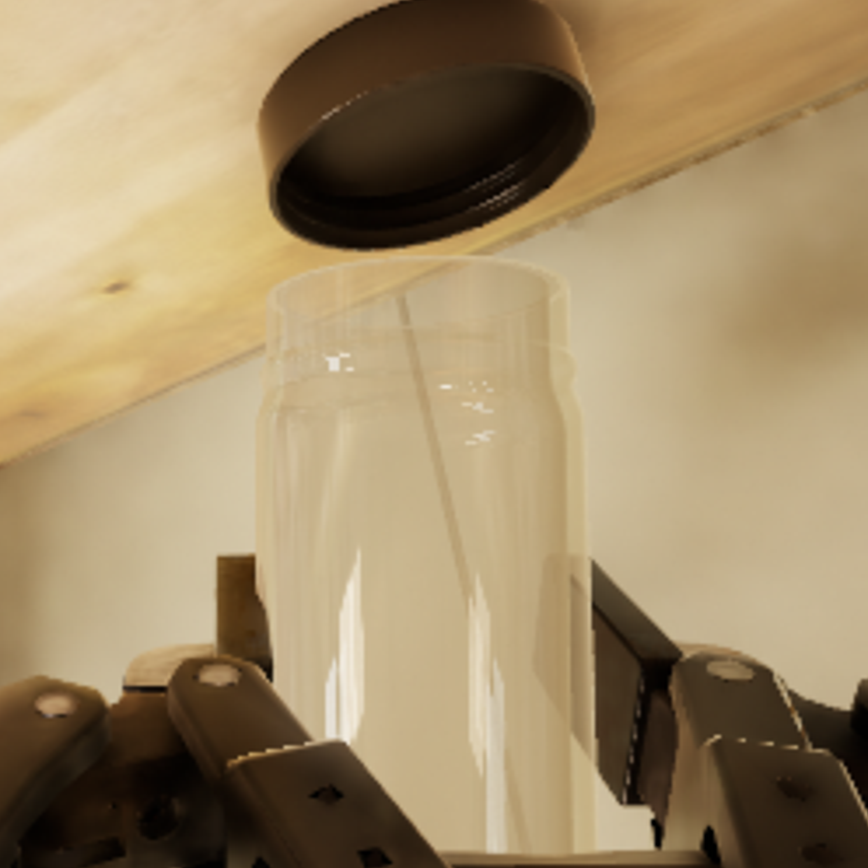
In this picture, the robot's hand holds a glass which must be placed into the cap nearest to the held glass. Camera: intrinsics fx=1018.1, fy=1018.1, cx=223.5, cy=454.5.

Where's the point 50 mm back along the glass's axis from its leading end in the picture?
(418, 631)

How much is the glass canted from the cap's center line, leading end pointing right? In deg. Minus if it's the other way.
12

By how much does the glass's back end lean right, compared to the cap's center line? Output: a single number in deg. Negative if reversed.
-12

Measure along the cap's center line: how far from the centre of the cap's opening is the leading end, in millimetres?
19.8 mm

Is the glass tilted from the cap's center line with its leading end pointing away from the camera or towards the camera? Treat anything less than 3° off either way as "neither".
towards

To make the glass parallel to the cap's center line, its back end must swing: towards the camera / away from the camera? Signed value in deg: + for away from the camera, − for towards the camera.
-9

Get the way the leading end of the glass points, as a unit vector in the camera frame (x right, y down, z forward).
[0.00, -1.00, 0.09]

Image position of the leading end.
(413, 296)

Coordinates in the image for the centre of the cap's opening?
(428, 171)

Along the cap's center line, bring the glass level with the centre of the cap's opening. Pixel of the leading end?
(386, 182)
